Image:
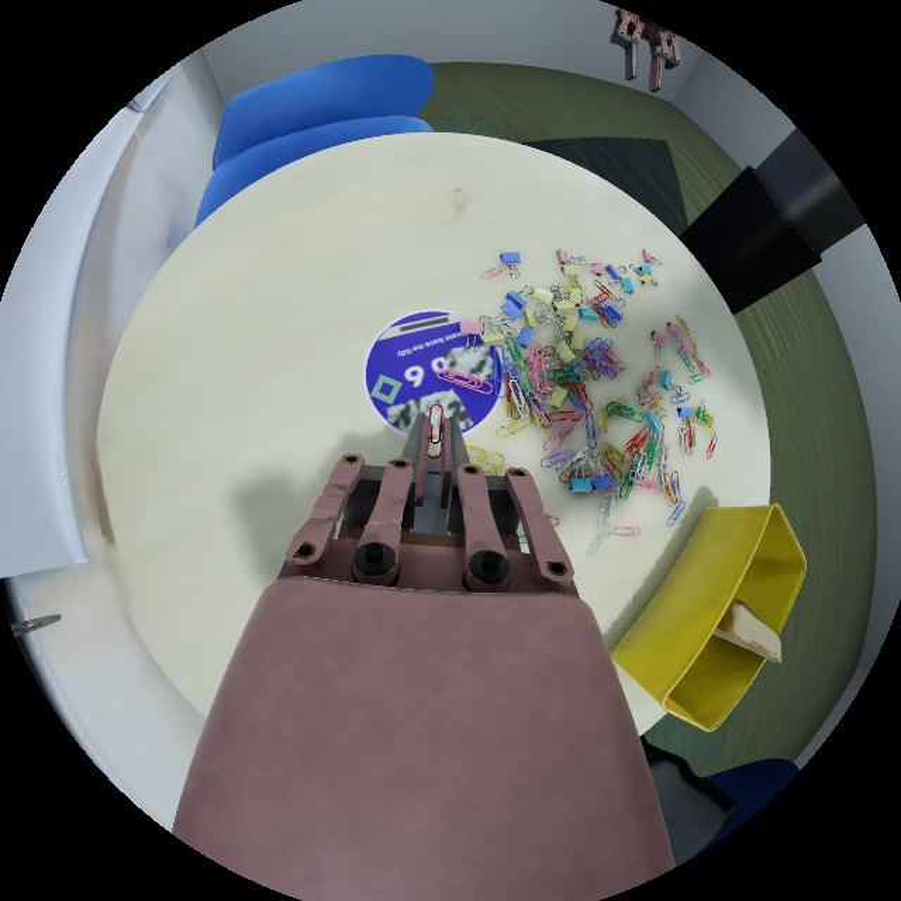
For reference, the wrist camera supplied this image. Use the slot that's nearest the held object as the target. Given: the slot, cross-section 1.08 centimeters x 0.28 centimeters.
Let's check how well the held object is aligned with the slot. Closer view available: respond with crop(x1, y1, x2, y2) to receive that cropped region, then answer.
crop(350, 380, 500, 530)
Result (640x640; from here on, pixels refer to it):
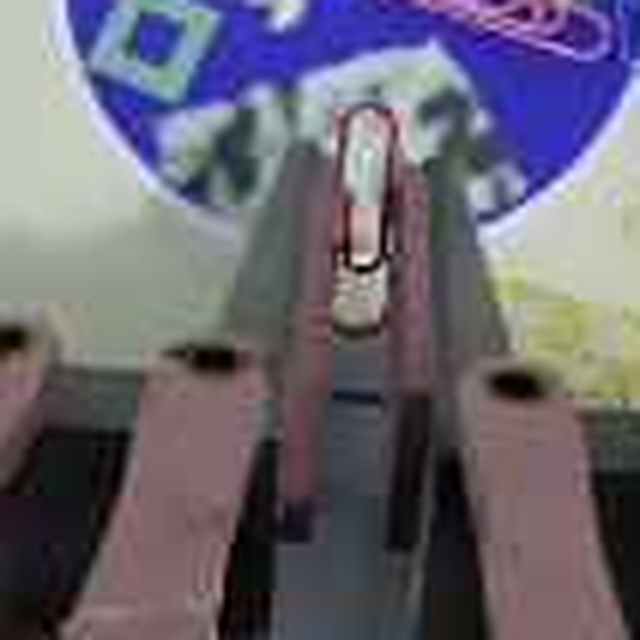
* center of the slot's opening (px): (369, 399)
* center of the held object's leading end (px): (355, 337)
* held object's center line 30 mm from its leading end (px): (375, 129)
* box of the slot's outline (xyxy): [331, 391, 408, 406]
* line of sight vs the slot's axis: 58.9 deg
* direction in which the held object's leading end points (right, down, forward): [-0.10, 0.89, 0.45]
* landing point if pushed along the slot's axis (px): (349, 403)
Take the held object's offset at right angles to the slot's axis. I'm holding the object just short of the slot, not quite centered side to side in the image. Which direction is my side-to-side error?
Leftward.
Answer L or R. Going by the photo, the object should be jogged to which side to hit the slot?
R
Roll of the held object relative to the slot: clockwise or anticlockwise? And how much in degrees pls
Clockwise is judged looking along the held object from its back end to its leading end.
Unclear from this view: somewhere between 10.0 deg clockwise and 33.0 deg anticlockwise. A closer look or another angle would help.
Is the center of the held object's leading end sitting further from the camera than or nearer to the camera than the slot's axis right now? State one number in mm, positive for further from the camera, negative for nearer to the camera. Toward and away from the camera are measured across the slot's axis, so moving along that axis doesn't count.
-1.7
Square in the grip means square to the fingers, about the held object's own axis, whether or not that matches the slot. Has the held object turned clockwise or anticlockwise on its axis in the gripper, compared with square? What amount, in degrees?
Can't tell exactly from this view: probably between 21.0 deg clockwise and 21.0 deg anticlockwise. A closer look or another angle would help.
